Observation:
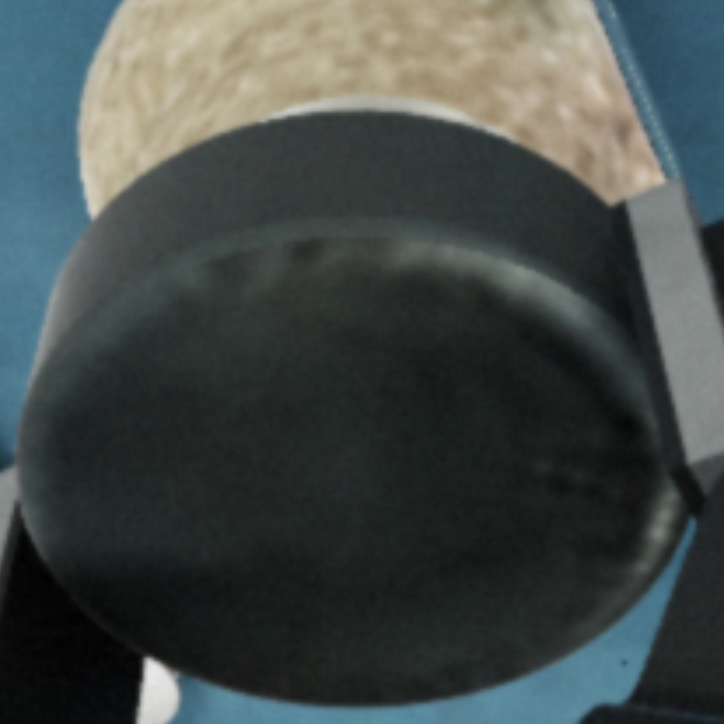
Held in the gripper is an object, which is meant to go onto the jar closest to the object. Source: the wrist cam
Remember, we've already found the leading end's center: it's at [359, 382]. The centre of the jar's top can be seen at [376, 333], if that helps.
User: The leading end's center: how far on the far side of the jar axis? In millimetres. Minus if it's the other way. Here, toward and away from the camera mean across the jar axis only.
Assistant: 0

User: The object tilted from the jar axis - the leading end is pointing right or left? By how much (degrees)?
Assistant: 12 degrees left

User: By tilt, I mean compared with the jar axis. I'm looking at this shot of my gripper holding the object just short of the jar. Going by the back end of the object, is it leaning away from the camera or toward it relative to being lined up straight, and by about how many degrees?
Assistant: Away from the camera, 15°

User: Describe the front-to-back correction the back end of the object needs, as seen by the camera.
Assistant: Leaning toward the camera
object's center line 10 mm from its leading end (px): [359, 447]
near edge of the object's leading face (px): [468, 122]
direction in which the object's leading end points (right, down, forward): [-0.01, -0.69, 0.72]
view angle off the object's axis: 41 degrees
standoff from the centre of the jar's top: 13 mm
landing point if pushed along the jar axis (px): [374, 335]
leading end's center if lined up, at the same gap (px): [360, 379]
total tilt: 19 degrees
